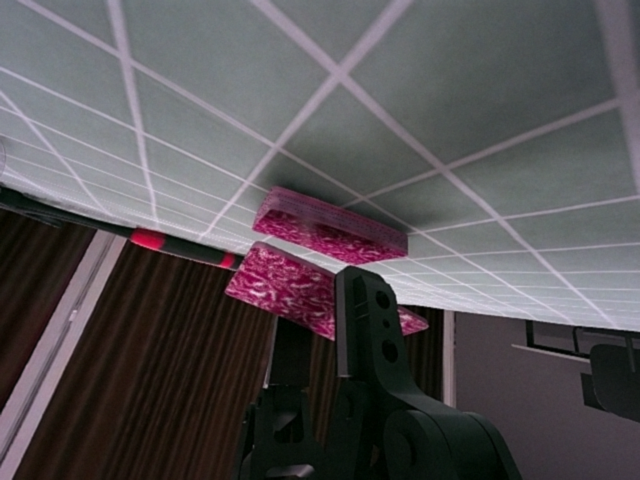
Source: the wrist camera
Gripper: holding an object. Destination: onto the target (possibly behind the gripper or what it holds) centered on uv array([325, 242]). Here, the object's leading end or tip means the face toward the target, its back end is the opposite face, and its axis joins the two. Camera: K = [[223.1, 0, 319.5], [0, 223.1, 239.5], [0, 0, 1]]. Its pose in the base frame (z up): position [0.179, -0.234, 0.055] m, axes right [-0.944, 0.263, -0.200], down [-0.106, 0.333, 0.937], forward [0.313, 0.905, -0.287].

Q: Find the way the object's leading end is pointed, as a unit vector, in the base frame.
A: [0.11, 0.40, -0.91]
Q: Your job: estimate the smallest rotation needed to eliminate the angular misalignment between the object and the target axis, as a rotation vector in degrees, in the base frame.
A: [-23, 6, 0]
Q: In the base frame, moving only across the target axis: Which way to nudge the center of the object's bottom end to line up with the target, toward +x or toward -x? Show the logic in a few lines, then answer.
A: Move to the right ≈ -4.1 mm, along [-0.96, 0.28, 0.00]
Move further from the camera ≈ 21.0 mm, along [0.28, 0.96, 0.00]
x: -4.1 × -0.96 + 21.0 × 0.28 = 9.8 mm
Answer: +x
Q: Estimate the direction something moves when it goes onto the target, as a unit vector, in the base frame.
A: [0.00, 0.00, -1.00]
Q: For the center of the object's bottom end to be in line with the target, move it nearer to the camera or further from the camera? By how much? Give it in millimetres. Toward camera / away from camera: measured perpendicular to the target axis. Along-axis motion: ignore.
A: Can't tell exactly from this view: probably between 18.0 mm further and 28.0 mm further. A closer look or another angle would help.
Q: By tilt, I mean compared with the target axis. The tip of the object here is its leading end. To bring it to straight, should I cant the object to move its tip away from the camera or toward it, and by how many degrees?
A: Tip toward the camera, 24°
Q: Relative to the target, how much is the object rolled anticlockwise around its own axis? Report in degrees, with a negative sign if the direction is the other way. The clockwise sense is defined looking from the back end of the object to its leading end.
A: 1
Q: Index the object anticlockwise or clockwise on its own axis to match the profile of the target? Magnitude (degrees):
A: 1° clockwise
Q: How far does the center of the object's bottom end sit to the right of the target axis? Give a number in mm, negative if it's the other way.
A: 4.1
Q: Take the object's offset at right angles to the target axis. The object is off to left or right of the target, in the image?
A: Right
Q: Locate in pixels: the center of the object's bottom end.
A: (321, 303)
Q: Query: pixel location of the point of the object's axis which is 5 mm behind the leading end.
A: (319, 312)
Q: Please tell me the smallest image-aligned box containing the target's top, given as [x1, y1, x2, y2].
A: [252, 214, 407, 262]
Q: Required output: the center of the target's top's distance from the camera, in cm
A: 14.5 cm
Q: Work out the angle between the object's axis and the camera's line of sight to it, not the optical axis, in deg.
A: 64
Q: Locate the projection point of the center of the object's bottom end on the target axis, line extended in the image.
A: (313, 302)
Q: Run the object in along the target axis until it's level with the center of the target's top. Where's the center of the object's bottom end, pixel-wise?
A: (334, 233)
